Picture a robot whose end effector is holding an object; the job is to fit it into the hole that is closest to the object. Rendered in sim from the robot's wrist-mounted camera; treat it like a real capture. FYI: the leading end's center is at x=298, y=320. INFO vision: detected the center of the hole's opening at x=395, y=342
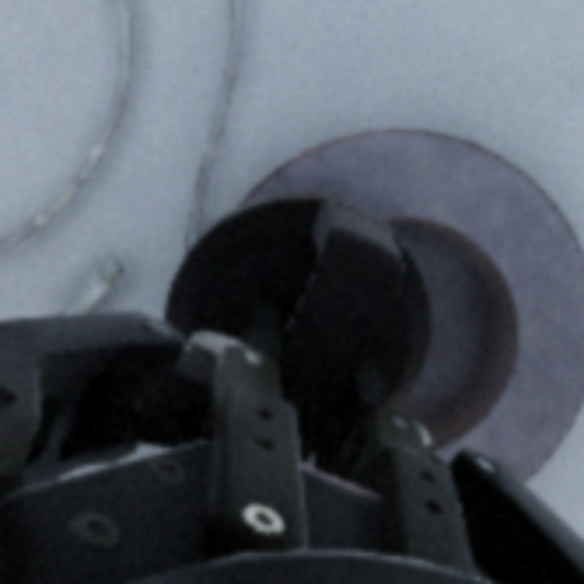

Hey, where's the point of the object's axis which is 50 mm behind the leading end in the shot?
x=299, y=384
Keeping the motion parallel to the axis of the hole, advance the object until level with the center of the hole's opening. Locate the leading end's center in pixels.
x=298, y=317
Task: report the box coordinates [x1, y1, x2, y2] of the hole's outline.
[271, 216, 518, 458]
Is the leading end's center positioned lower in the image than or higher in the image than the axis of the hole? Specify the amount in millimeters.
higher, 7.8 mm
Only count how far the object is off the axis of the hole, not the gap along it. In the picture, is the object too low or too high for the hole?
It's too high in the picture.
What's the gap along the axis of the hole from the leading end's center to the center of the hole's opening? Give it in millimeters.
Unclear from nearly end-on: about 2 to 26 mm. A look from the side would settle it.
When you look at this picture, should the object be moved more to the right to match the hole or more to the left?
right
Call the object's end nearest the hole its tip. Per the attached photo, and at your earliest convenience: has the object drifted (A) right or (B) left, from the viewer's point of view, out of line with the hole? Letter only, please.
B
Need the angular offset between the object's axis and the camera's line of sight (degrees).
18 degrees
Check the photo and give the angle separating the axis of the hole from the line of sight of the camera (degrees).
11 degrees
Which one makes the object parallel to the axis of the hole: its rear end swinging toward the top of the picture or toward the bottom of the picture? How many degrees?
up, 11 degrees
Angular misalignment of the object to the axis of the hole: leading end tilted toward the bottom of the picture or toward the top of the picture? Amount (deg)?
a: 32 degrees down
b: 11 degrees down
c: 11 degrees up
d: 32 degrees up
c
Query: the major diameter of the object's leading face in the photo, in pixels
255 px
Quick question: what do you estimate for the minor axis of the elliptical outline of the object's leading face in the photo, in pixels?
239 px
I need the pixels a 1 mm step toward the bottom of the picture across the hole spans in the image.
3.1
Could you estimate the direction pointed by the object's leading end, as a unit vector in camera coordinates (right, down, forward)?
[-0.03, -0.38, 0.92]
